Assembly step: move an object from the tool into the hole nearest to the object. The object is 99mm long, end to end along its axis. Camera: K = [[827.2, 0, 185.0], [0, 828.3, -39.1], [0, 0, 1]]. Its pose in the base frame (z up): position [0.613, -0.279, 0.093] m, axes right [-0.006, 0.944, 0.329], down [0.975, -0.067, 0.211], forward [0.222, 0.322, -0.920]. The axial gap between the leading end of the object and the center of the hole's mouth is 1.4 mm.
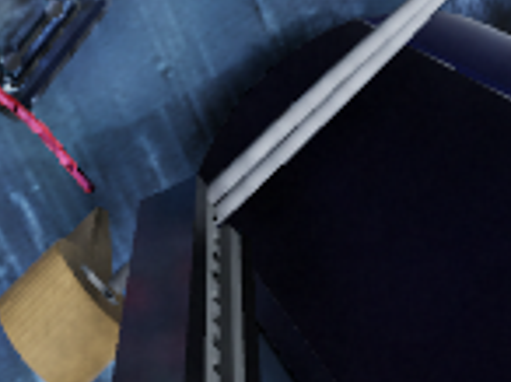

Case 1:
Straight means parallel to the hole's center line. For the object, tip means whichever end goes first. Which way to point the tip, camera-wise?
Toward the camera.

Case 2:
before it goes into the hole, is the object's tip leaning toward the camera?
no

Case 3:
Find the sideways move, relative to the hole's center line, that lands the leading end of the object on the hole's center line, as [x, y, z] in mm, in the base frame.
[-3.1, -2.6, -0.4]

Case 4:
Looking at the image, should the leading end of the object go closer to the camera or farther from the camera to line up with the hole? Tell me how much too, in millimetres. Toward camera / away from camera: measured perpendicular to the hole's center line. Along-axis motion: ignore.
Unclear from this view: somewhere between 5.0 mm closer and 7.0 mm farther. I'd look again from closer, or from another side.

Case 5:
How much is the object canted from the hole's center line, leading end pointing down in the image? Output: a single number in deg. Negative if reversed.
-1

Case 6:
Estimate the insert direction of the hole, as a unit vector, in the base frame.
[0.65, -0.76, 0.00]

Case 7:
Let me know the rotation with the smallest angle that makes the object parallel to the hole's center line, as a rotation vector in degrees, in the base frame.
[-3, -3, -2]

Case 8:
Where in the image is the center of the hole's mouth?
(99, 284)

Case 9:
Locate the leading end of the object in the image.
(120, 292)

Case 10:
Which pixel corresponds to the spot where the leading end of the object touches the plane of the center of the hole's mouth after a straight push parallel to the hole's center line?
(114, 298)

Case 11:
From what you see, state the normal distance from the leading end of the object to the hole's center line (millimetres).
4.1 mm

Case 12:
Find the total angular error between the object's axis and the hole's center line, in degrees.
5°
